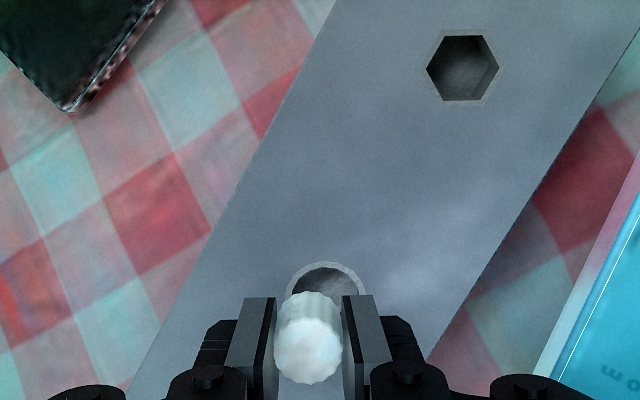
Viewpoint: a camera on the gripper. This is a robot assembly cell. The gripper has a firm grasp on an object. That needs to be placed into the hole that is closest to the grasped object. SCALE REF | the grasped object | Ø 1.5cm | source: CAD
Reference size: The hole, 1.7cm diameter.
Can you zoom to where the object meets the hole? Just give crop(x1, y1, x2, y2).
crop(230, 240, 390, 400)
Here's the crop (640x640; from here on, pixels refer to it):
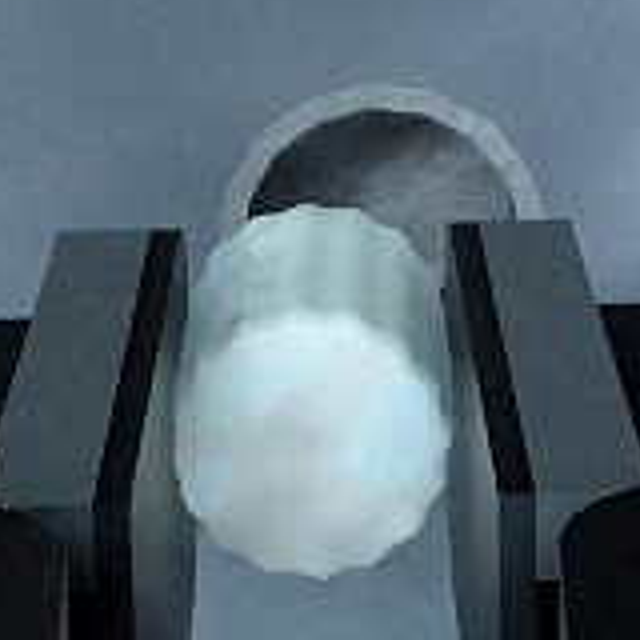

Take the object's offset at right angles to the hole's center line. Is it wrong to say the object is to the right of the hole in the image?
Yes

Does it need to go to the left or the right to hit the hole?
right

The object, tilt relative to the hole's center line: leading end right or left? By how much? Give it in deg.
0°

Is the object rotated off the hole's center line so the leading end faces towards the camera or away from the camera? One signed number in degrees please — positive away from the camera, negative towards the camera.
+4

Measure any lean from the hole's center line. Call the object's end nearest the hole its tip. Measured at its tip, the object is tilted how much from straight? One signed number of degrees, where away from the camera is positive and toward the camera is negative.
+4°

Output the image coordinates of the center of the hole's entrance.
x=382, y=239

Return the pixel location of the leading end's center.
x=316, y=327

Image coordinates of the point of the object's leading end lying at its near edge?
x=321, y=200

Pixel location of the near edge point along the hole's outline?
x=387, y=107

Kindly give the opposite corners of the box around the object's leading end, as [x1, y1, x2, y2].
[185, 200, 448, 452]

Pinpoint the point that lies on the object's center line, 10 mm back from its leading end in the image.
x=313, y=389

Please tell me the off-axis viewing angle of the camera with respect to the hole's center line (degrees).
22°

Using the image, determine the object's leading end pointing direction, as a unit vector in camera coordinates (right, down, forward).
[0.00, -0.16, 0.99]

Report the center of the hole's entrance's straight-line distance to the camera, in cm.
17.8 cm

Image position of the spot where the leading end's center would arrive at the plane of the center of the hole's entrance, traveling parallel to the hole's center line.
x=323, y=234

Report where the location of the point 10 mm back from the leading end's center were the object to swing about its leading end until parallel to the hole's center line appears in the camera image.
x=311, y=402
